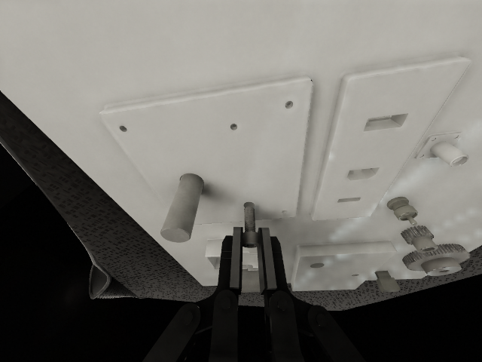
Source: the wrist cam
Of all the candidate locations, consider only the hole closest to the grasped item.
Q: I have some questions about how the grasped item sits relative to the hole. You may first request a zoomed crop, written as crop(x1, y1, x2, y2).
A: crop(220, 160, 320, 260)
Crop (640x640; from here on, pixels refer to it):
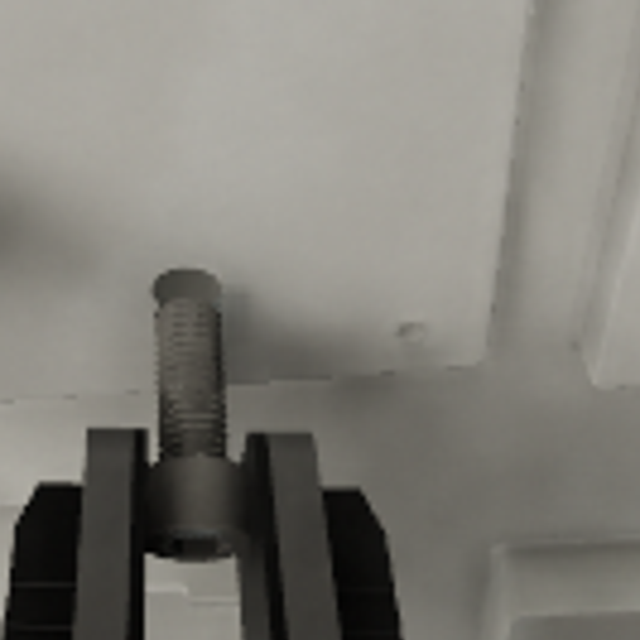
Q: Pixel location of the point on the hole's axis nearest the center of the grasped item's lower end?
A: (187, 322)
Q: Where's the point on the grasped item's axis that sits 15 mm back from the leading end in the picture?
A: (192, 429)
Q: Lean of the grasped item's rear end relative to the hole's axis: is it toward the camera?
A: No
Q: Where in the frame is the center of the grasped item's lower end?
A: (188, 313)
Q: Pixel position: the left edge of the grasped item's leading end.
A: (155, 314)
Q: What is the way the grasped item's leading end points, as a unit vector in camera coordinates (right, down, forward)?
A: [0.00, -0.80, 0.60]
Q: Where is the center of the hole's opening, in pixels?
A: (186, 290)
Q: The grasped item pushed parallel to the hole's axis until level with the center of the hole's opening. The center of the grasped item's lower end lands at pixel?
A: (186, 281)
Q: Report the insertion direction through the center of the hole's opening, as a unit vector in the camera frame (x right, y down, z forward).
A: [0.01, -0.69, 0.72]
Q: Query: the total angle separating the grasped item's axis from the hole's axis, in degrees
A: 9
